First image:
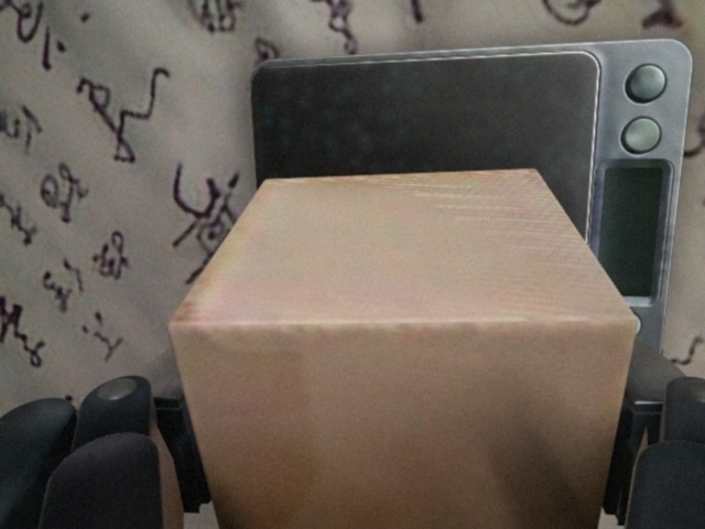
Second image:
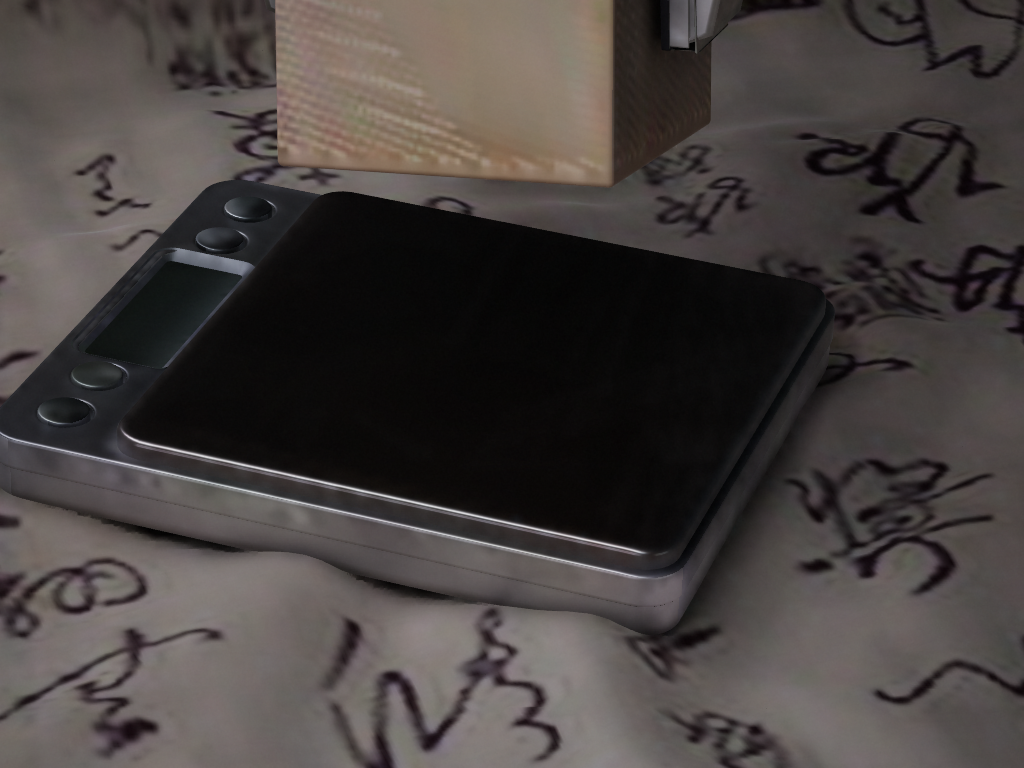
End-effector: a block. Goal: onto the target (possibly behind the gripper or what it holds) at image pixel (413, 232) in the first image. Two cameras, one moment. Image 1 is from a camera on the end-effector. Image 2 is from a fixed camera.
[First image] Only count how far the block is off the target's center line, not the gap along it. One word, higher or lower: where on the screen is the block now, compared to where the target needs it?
lower

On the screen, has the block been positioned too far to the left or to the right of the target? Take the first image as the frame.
It has been positioned too far to the right.

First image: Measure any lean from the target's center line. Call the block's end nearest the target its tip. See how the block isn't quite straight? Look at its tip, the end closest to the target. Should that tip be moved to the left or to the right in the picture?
Right

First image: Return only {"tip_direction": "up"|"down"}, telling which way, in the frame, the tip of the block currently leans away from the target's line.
{"tip_direction": "up"}

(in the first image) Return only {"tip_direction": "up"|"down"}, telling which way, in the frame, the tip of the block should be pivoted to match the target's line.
{"tip_direction": "down"}
